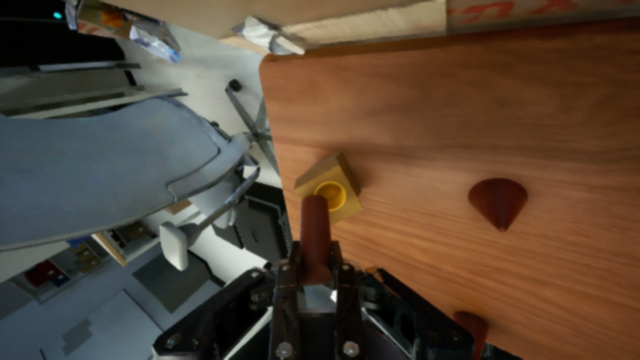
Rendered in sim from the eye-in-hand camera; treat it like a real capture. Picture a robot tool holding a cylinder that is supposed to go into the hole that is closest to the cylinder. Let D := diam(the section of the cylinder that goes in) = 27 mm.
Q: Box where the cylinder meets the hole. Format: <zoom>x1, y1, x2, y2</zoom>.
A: <zoom>240, 140, 400, 300</zoom>
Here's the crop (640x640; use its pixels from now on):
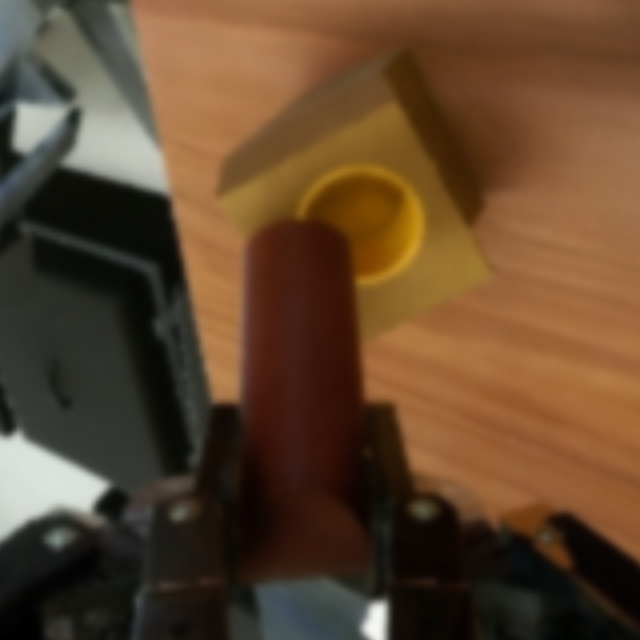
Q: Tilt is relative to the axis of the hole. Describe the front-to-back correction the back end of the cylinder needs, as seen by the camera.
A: Leaning toward the camera
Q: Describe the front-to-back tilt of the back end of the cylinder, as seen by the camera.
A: Leaning away from the camera
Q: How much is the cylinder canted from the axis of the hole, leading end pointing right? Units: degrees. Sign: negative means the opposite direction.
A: +4
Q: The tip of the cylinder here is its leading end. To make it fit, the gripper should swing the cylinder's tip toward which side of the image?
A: Left
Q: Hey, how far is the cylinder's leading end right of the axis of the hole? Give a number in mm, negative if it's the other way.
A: -16
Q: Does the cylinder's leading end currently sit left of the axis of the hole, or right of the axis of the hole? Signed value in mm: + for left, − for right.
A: +16
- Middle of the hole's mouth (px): (359, 226)
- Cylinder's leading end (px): (298, 253)
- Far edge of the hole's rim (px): (366, 277)
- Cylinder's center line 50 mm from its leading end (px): (303, 448)
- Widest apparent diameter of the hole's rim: 114 px
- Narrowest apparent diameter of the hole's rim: 105 px
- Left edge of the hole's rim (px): (303, 235)
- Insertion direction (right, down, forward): [-0.05, -0.32, 0.95]
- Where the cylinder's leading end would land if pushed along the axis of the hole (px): (297, 241)
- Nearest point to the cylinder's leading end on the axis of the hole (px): (362, 238)
